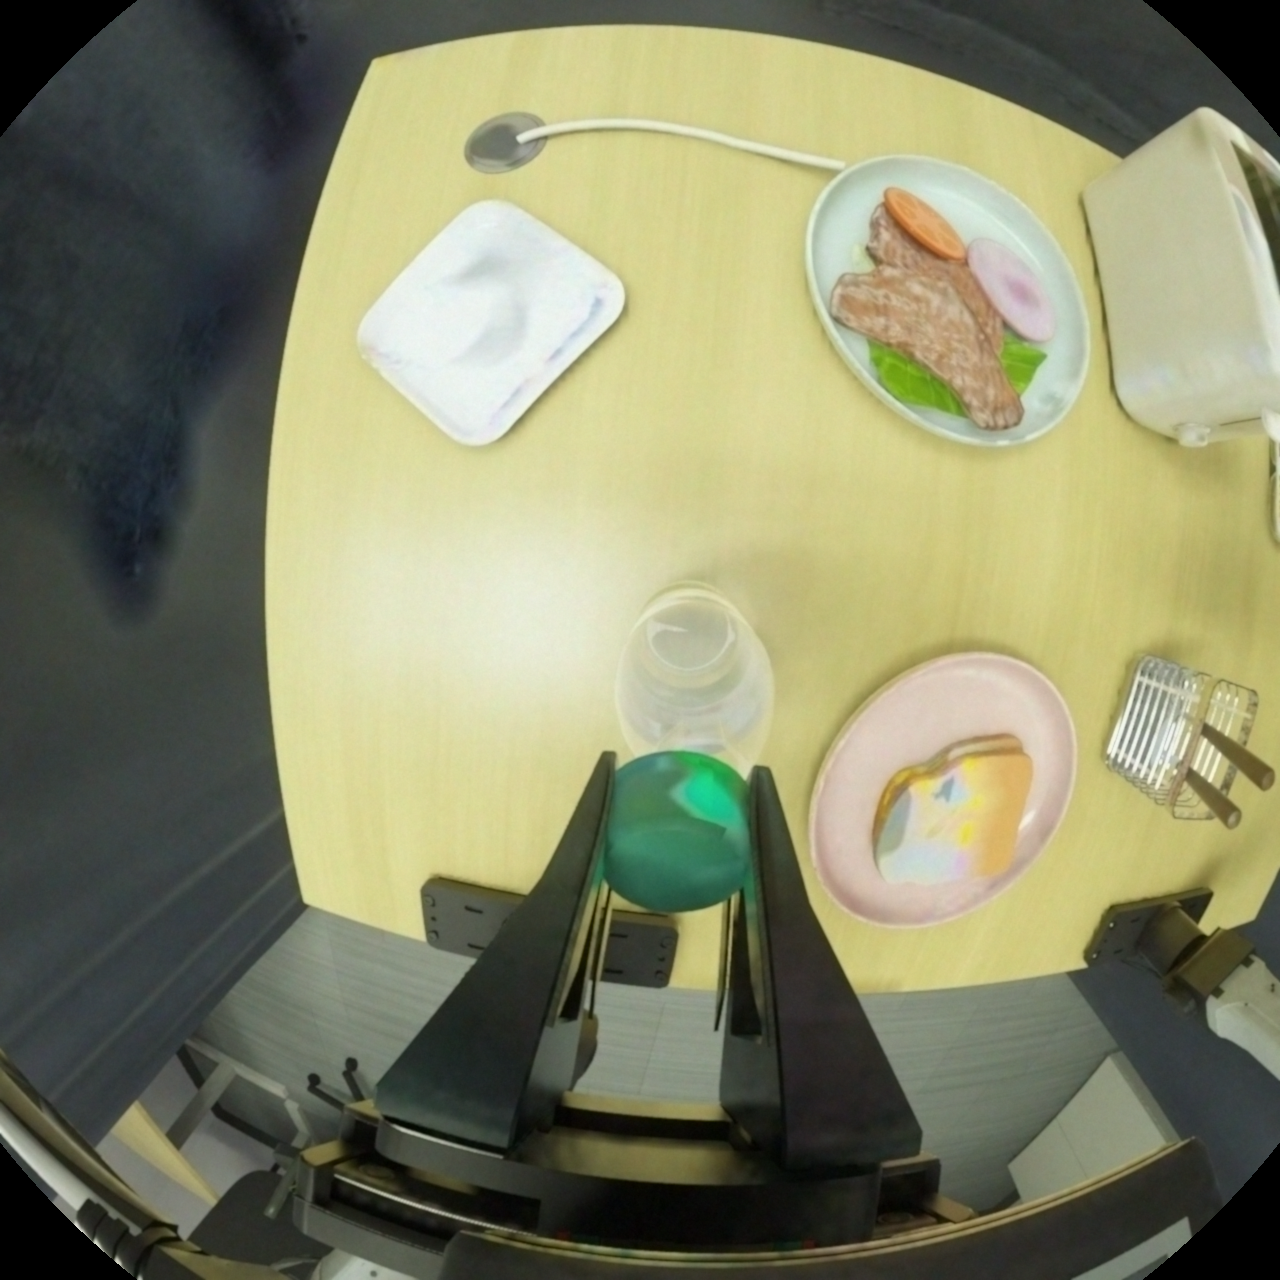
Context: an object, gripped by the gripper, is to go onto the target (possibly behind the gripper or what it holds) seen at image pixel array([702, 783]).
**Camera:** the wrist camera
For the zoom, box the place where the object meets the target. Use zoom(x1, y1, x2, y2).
zoom(610, 660, 860, 910)
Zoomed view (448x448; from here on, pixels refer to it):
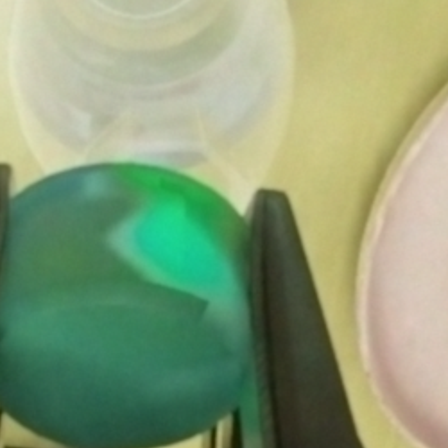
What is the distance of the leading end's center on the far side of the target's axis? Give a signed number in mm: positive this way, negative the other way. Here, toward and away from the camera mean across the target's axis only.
-3.0
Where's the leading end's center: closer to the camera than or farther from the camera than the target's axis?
closer
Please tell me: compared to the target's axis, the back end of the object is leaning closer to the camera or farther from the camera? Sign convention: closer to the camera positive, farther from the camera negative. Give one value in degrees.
-18
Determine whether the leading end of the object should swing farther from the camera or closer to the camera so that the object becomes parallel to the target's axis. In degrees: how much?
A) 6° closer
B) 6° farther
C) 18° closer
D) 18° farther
D
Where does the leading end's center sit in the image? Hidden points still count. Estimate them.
[120, 261]
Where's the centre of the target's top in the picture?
[165, 220]
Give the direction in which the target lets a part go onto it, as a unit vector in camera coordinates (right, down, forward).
[0.07, -0.19, 0.98]
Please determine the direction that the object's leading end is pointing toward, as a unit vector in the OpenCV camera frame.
[0.08, -0.49, 0.87]
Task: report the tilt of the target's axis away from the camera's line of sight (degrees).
26°
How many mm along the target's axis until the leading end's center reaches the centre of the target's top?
17.1 mm
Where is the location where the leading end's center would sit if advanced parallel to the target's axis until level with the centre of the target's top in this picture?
[121, 202]
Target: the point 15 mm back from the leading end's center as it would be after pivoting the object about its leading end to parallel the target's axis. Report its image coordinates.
[119, 327]
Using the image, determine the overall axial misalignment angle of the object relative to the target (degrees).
19°
